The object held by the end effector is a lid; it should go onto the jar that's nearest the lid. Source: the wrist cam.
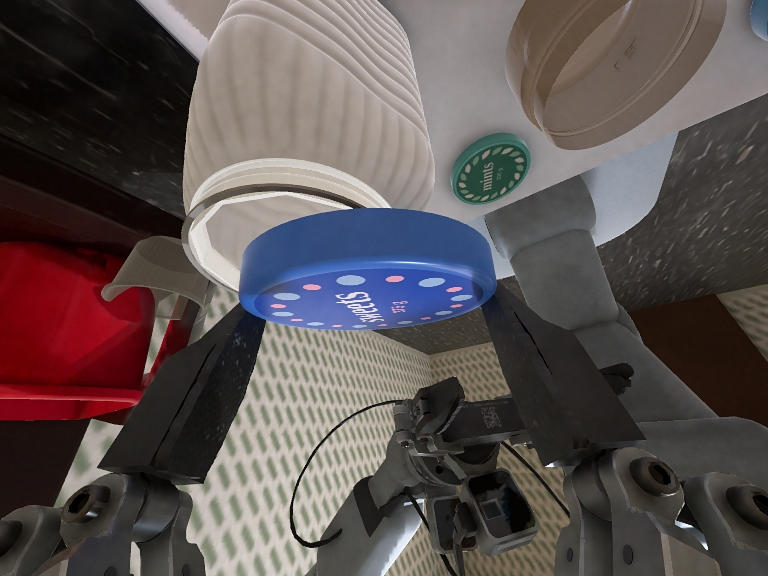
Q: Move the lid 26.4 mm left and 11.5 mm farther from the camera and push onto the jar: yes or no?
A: No. Swing the lid's back end 10° closer to the camera, pivoting on its leading end. Then make that move, and push it straight on.
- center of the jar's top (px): (304, 269)
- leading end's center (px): (370, 277)
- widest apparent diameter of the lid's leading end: 249 px
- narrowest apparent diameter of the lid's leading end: 99 px
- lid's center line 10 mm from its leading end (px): (371, 302)
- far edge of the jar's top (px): (311, 310)
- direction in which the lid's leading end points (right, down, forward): [-0.06, -0.95, 0.32]
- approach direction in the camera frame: [-0.06, -0.87, 0.48]
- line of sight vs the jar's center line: 57°
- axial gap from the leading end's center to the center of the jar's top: 10.1 mm
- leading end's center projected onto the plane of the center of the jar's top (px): (369, 256)
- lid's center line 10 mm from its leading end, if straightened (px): (371, 301)
